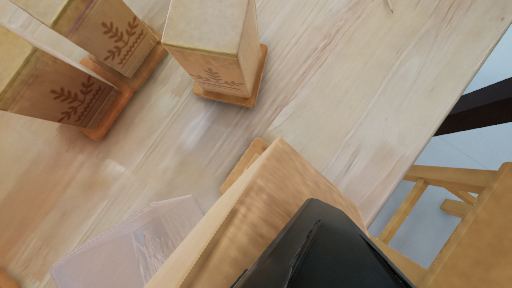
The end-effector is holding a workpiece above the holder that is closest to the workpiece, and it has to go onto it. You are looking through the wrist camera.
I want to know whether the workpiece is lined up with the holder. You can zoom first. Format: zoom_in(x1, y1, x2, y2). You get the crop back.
zoom_in(190, 78, 400, 288)
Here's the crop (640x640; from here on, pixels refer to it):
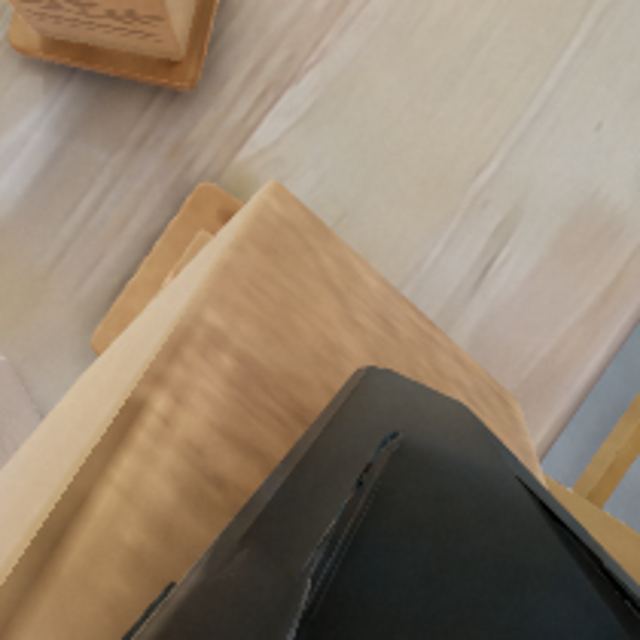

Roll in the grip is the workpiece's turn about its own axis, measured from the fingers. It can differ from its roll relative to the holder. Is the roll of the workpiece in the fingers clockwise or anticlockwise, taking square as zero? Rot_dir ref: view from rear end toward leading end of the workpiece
clockwise

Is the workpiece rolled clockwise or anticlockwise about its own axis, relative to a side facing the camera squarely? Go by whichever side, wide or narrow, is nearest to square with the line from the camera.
clockwise

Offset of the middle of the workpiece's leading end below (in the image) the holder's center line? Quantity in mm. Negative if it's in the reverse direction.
3.1

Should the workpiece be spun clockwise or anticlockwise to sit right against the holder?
anticlockwise

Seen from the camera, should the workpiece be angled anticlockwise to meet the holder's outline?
Yes

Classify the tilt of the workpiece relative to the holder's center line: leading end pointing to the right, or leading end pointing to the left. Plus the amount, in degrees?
right, 10.0°

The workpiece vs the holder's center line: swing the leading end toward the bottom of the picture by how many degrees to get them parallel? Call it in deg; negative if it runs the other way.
19.2

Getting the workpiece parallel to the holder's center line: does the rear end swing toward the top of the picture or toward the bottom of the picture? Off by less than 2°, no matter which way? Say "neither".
up

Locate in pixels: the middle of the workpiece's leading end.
(284, 390)

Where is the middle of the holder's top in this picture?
(220, 338)

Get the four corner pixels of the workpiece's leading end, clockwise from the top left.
(272, 173), (522, 402), (294, 579), (78, 379)

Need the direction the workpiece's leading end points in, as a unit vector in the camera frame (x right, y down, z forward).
[0.23, -0.24, 0.94]

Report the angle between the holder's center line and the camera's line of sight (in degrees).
5.6°

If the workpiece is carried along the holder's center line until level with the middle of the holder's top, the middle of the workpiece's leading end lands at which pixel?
(274, 354)

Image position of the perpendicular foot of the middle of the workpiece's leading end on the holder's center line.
(207, 366)

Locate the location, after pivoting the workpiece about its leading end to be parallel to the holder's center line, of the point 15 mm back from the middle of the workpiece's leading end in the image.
(290, 410)

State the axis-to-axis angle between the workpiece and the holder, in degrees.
21.8°
